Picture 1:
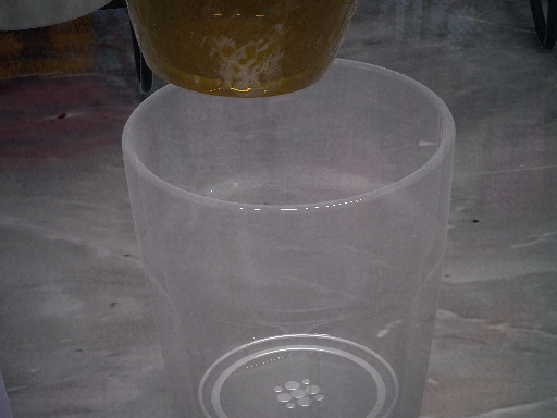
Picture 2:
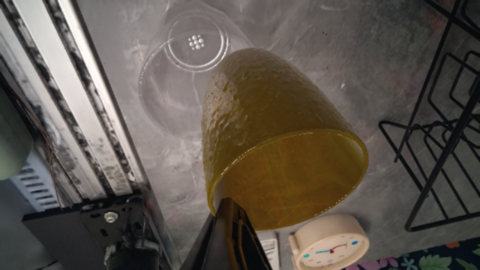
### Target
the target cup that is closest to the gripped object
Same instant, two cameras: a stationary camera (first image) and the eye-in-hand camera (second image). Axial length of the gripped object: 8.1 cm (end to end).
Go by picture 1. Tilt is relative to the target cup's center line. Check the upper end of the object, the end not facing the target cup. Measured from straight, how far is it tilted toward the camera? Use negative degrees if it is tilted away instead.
-3°
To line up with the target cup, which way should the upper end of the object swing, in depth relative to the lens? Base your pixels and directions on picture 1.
Toward the lens
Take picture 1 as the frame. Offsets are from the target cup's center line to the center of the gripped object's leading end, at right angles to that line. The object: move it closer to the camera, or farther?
Closer
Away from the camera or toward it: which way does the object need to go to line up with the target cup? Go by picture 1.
toward
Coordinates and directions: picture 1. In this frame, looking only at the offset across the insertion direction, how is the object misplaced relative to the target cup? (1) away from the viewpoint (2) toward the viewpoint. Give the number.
1
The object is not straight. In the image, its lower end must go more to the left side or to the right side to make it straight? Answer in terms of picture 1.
right
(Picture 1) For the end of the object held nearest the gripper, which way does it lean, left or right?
right
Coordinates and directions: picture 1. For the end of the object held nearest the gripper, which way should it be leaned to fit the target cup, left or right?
left
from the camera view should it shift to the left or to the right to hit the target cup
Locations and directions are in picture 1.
to the right
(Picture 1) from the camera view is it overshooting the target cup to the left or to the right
to the left
